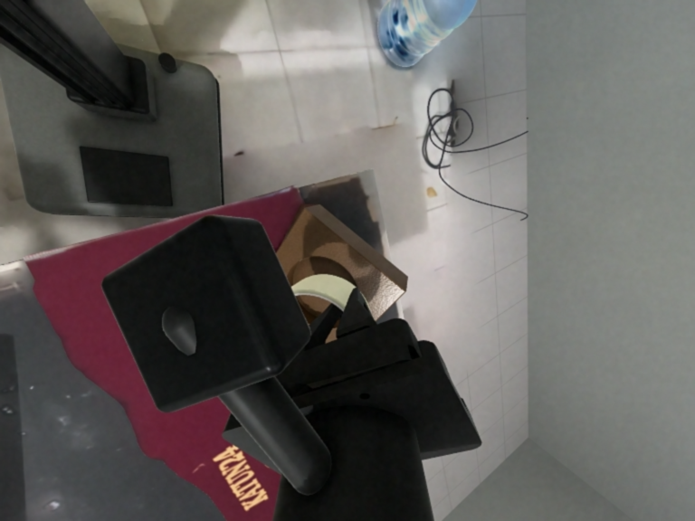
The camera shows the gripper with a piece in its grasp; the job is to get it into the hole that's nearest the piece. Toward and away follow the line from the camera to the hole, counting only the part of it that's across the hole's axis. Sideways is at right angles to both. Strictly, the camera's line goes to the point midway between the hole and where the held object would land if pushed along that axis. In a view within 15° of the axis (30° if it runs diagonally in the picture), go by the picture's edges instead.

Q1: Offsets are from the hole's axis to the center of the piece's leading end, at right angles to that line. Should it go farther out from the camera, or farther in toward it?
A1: Farther out from the camera, 14 mm.
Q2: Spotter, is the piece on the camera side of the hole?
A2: Yes
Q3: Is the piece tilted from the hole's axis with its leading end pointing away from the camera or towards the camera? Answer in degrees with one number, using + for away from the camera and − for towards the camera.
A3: 9
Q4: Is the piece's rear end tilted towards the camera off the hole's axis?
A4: yes
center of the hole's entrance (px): [320, 294]
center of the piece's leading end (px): [326, 319]
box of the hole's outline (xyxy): [285, 256, 359, 328]
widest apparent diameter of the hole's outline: 79 px
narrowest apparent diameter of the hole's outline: 67 px
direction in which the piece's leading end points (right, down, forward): [0.19, -0.16, 0.97]
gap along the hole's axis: 48 mm
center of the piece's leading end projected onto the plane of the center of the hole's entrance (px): [341, 296]
